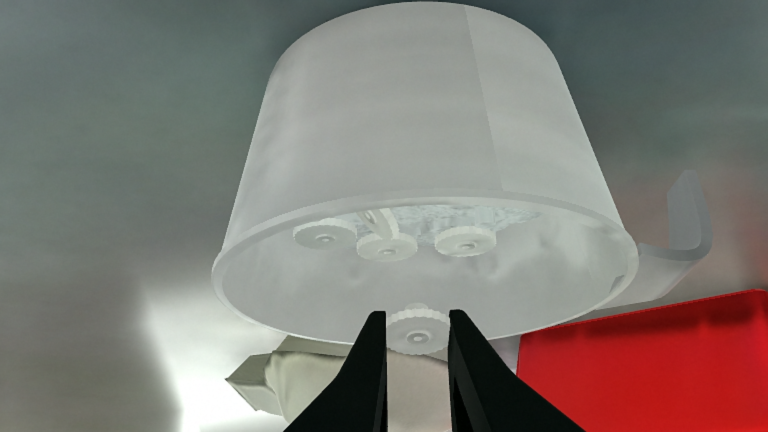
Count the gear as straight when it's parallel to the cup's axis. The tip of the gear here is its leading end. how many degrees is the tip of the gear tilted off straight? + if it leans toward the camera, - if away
-15°
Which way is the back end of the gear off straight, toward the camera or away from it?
Toward the camera, by 15°.
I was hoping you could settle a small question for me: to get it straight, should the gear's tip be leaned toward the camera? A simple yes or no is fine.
Yes
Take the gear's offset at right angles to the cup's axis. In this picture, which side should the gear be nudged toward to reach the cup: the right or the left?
It should be nudged toward the right.
